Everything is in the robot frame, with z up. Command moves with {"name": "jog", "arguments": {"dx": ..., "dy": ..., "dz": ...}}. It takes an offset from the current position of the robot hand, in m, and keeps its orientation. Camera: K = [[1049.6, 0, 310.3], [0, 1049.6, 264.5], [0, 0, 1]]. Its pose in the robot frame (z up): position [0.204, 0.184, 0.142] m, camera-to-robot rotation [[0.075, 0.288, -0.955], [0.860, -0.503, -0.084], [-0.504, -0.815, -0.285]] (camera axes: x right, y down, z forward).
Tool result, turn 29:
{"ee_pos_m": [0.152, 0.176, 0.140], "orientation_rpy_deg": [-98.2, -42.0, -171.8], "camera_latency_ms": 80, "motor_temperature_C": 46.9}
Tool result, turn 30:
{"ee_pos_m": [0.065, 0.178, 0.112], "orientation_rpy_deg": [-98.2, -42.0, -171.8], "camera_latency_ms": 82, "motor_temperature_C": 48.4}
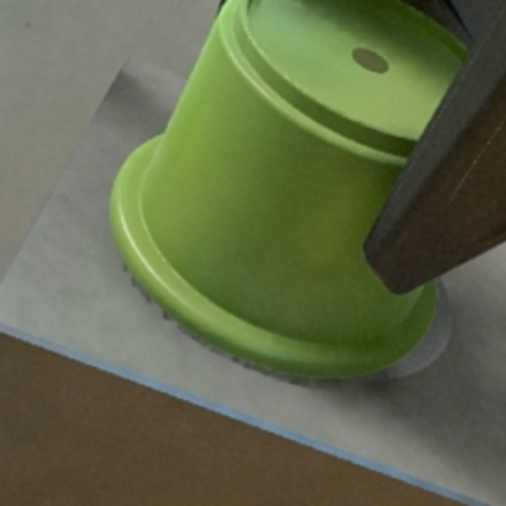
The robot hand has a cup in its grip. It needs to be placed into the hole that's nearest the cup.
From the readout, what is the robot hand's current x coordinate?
0.065 m
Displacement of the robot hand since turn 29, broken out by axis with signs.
[-0.087, 0.002, -0.028]
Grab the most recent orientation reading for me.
[-98.2, -42.0, -171.8]
